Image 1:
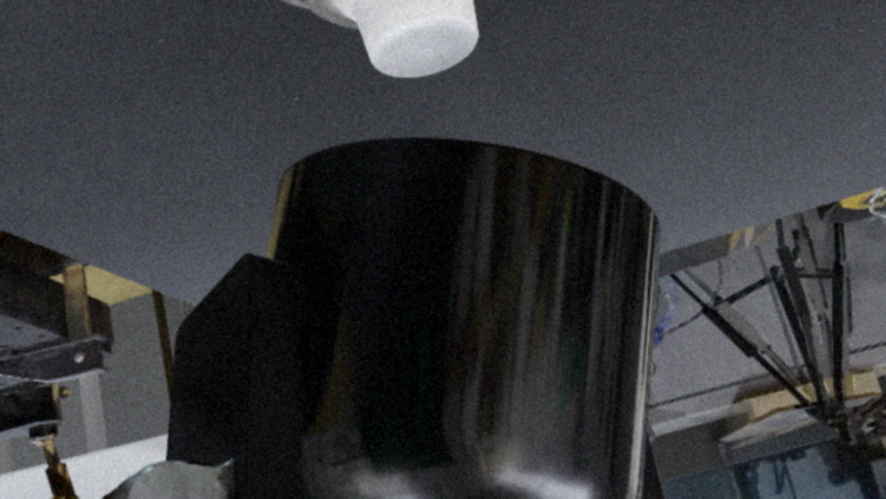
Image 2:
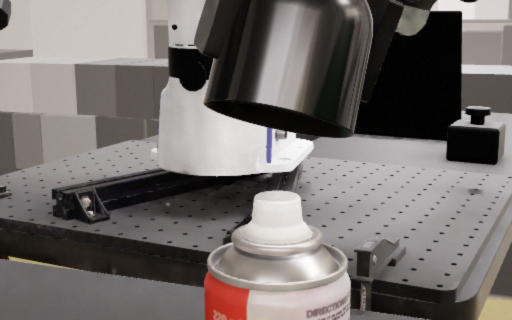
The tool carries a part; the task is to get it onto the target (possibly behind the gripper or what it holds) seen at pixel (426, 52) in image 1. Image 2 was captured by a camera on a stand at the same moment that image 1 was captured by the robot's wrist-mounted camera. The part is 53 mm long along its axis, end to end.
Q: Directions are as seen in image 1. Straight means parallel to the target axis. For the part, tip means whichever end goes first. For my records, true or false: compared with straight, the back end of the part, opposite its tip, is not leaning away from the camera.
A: True

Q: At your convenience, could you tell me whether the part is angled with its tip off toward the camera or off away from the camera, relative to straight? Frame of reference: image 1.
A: Away

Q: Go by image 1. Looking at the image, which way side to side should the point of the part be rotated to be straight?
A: Left

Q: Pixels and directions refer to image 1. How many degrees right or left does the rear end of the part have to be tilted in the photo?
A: 20° right.
